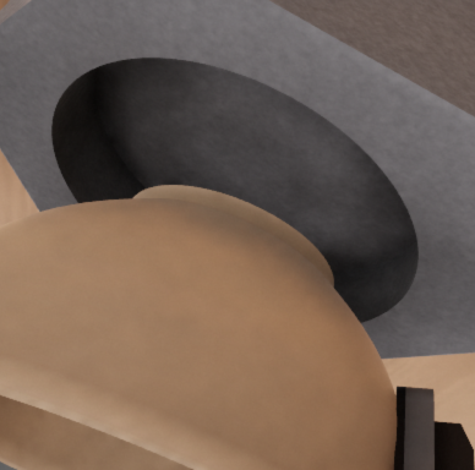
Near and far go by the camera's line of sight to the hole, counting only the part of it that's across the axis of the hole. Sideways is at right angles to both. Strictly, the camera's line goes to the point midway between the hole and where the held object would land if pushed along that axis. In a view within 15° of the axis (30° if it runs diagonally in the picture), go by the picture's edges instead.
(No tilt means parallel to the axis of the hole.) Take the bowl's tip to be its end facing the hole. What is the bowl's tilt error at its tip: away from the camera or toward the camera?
The tip is off by 5° toward the camera.
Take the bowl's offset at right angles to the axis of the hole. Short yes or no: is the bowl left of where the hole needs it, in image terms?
No
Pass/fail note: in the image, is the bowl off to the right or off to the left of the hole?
Off to the right
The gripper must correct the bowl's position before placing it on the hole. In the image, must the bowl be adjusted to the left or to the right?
To the left
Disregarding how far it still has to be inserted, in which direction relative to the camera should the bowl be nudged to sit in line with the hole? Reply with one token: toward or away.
toward
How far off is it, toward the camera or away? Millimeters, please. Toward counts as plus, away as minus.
-9 mm
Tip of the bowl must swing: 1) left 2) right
2
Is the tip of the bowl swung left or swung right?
It's swung left.
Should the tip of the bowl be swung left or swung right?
It should be swung right.
